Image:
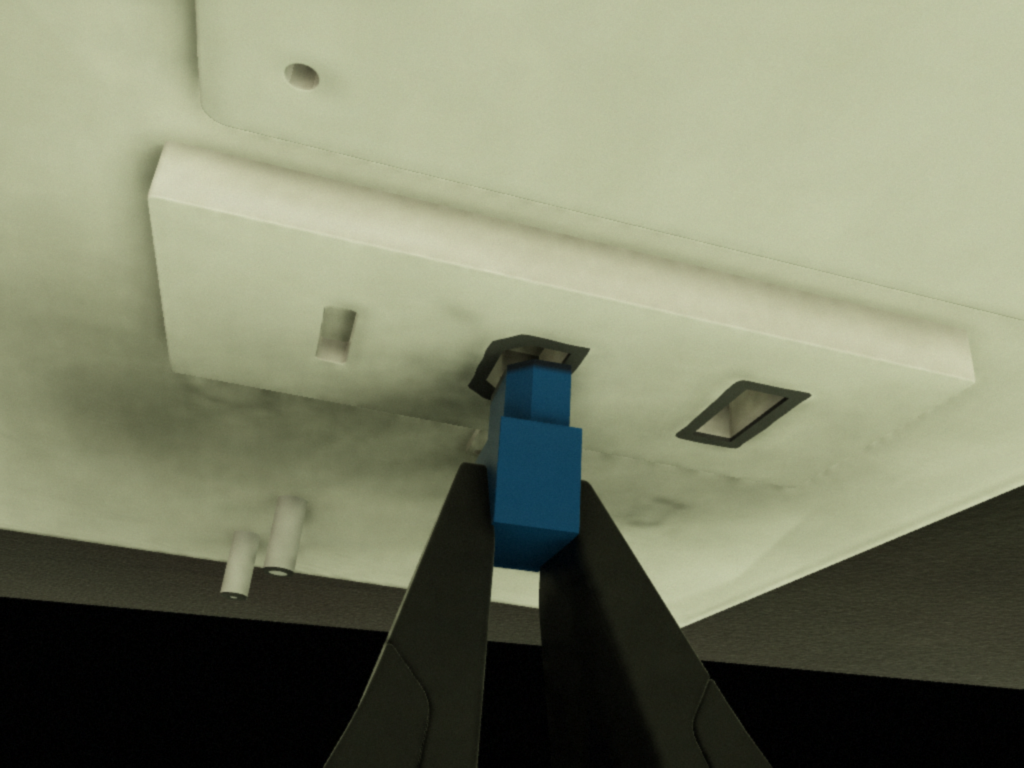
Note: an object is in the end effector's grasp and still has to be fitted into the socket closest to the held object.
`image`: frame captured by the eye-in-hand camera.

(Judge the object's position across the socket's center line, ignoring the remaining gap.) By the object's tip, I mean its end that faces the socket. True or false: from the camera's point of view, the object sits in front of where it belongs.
True
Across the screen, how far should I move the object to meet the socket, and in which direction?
0.8 mm to the left
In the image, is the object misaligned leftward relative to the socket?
No
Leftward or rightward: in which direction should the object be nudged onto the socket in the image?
Leftward
